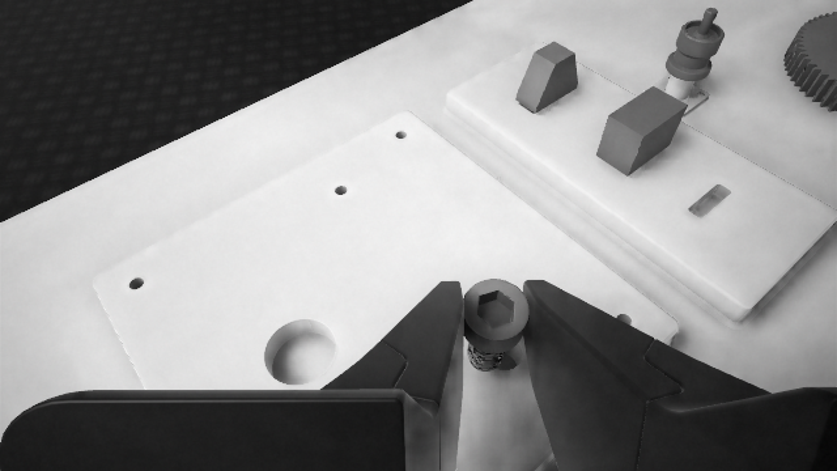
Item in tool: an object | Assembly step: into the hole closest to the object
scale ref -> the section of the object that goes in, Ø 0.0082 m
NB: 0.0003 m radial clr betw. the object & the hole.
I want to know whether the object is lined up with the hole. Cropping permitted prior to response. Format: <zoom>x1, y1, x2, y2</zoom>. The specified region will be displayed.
<zoom>410, 270, 560, 420</zoom>
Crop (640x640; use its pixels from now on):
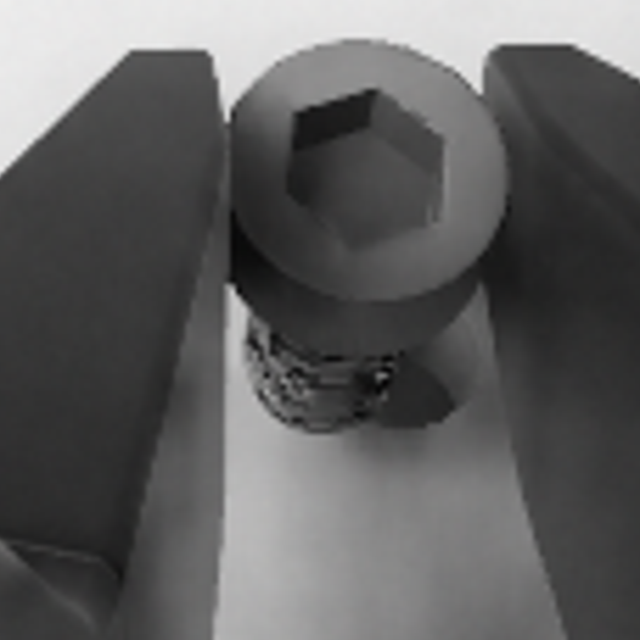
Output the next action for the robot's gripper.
Swing the object's rear end 7 degrees away from the camera, pivoting on its lower end. Move the object 4.2 mm right and 2.6 mm away from the camera. Then guide it straight in.
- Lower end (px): (318, 360)
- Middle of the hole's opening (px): (398, 351)
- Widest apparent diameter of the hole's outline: 162 px
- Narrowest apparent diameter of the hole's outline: 143 px
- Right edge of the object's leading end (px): (393, 378)
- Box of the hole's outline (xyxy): [318, 280, 477, 425]
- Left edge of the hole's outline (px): (319, 333)
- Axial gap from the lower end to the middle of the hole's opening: 2.0 mm
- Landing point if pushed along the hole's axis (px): (315, 375)
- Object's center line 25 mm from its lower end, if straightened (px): (357, 127)
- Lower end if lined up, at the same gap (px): (401, 336)
